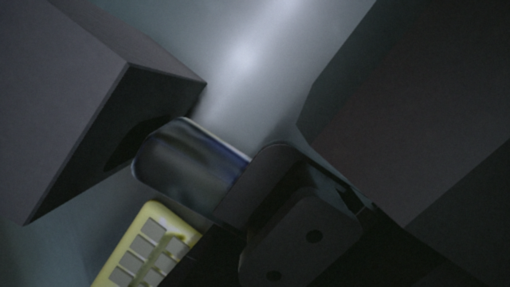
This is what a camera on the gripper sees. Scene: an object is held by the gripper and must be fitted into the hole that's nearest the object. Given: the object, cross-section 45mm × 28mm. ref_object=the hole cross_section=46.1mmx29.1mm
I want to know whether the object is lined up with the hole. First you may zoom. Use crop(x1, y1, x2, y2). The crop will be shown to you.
crop(40, 30, 250, 240)
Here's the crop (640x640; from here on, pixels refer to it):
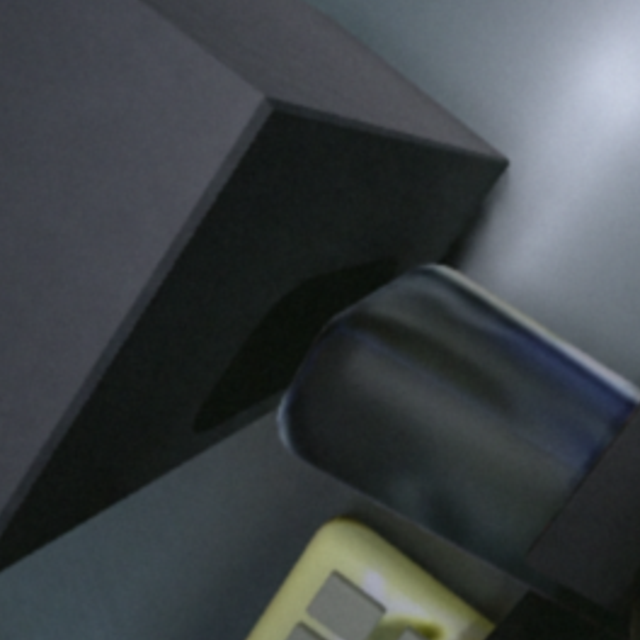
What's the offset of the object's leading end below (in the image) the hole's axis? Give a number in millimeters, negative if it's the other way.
-3.8
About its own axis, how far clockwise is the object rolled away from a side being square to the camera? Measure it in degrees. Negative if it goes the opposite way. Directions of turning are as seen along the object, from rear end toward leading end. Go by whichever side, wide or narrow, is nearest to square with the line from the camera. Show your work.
Across its leading end, its midline runs from (324, 376) to (375, 283)
Square to the camera, that would run from (312, 381) to (384, 282)
So it's rolled about 30° anticlockwise
So: -30
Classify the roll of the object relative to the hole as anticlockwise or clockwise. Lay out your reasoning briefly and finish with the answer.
Across its leading end, its midline runs from (324, 376) to (375, 283)
Matched to the hole, that would run from (320, 378) to (378, 281)
So it's rolled about 7° anticlockwise
So: Anticlockwise
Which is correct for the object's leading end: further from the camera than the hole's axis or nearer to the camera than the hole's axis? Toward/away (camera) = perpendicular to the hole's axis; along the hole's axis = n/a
Further
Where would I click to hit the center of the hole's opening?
(312, 333)
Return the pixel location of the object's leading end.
(349, 330)
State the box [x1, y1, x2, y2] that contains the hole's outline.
[192, 256, 398, 431]
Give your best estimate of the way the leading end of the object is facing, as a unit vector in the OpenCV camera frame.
[-0.82, -0.54, -0.18]
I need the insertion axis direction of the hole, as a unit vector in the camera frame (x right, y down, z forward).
[-0.78, -0.60, -0.16]
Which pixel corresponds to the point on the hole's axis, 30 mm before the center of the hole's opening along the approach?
(460, 437)
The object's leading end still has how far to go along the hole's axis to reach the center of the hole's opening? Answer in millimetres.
3.7 mm
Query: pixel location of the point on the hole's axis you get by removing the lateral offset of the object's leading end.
(331, 346)
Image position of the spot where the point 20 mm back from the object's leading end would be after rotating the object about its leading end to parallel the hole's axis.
(444, 399)
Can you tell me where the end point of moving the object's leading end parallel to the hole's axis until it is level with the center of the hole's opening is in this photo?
(330, 317)
